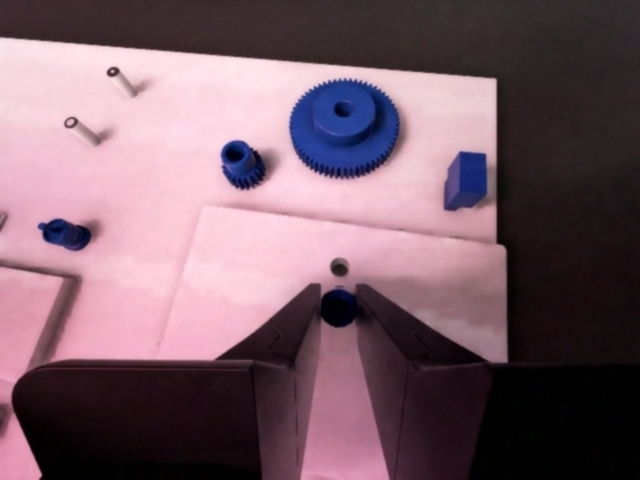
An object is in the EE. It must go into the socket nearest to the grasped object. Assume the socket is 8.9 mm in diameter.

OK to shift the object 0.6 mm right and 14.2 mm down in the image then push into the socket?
Not yet. That move goes the wrong way. Tilt the object's top 15° up in the image, pivoting on its lower end. Shift the object 0.6 mm right and 14.2 mm up in the image. Then guide it straight in.
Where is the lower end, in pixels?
[339, 295]
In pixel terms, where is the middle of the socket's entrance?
[340, 266]
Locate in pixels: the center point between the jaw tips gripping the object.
[334, 297]
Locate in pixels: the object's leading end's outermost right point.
[349, 295]
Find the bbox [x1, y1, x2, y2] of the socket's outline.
[330, 257, 349, 276]
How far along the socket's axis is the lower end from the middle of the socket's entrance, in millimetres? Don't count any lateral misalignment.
Hard to tell from nearly end-on: probably 0 to 14 mm. A look from the side would help.
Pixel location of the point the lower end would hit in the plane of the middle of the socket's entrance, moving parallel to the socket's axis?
[339, 297]
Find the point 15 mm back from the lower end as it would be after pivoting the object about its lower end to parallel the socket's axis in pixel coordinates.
[339, 290]
